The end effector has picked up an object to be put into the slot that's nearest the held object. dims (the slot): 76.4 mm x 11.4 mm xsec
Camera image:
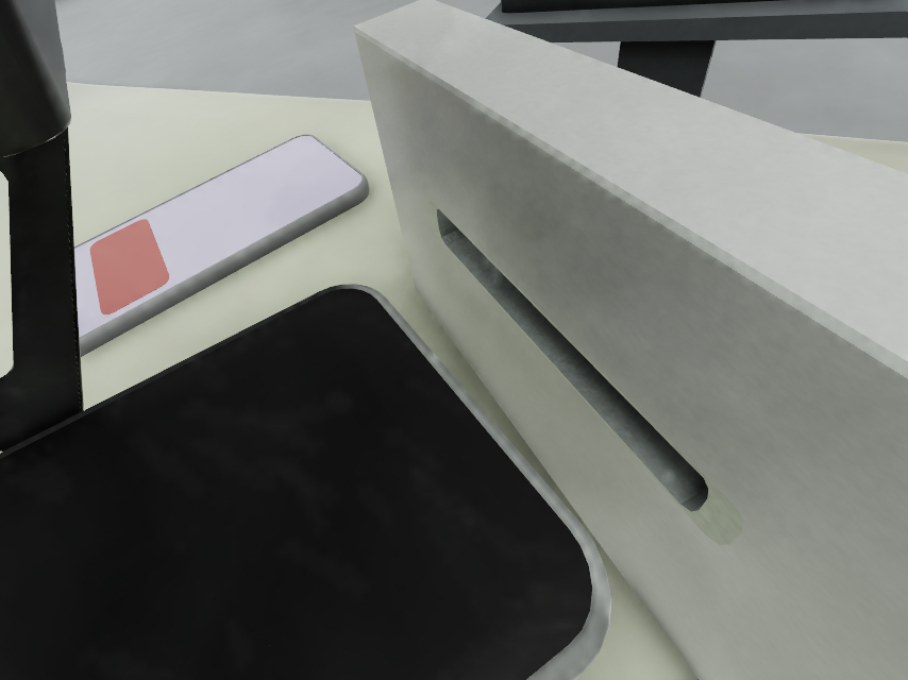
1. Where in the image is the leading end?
(464, 396)
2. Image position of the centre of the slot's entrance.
(531, 322)
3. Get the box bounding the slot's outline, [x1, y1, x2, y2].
[437, 209, 707, 510]
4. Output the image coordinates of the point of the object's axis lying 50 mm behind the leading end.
(203, 557)
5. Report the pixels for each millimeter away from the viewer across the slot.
1.9
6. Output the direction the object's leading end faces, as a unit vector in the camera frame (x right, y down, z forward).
[0.87, -0.44, 0.24]
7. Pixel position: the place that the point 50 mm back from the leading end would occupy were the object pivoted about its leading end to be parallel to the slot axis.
(204, 529)
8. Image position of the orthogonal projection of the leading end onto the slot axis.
(444, 366)
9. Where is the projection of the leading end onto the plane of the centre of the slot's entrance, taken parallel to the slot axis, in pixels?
(556, 348)
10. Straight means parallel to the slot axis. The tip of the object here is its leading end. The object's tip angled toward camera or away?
away
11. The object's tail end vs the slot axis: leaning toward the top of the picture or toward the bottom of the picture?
Down
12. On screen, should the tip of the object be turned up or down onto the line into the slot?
down
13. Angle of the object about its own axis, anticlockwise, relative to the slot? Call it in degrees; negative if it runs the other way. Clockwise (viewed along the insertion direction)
0.1
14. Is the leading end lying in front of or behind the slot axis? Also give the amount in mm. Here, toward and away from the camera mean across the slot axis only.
In front, 3.9 mm
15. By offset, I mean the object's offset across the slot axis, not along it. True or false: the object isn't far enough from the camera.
True
